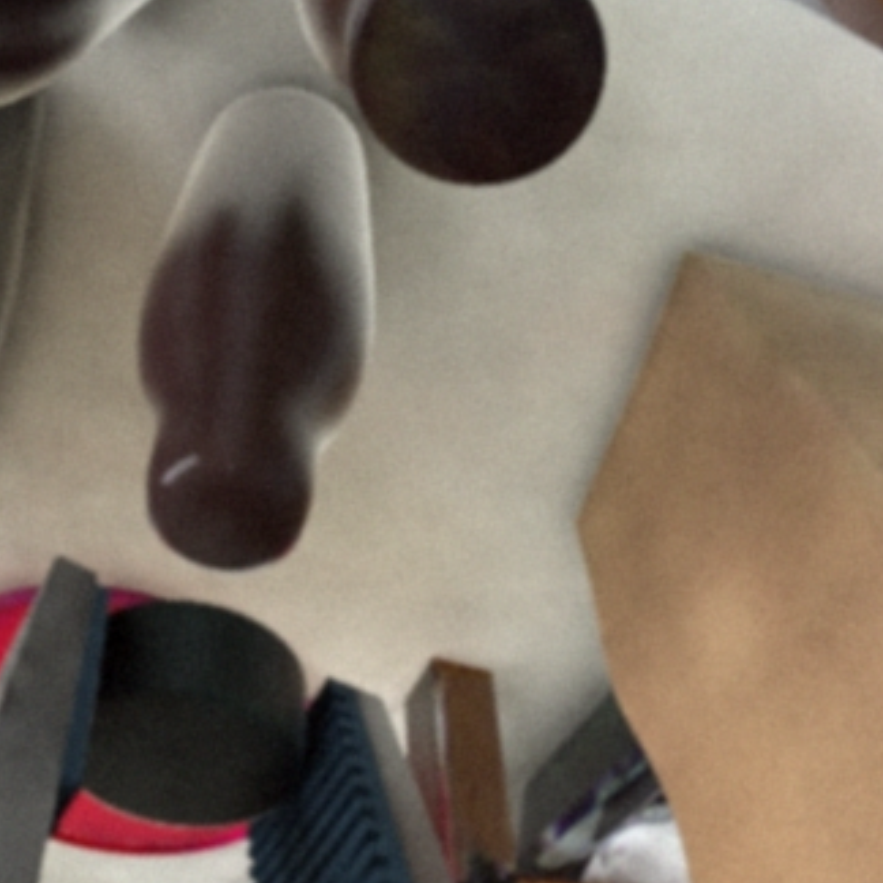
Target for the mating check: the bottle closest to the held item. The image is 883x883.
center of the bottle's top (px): (223, 524)
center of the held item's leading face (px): (190, 677)
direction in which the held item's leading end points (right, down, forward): [0.10, -0.54, 0.84]
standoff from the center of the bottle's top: 28 mm
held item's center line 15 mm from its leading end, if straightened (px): (174, 766)
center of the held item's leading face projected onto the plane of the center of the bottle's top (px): (213, 542)
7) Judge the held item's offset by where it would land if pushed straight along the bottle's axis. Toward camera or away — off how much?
4 mm away from the camera.
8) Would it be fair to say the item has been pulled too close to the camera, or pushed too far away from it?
pushed
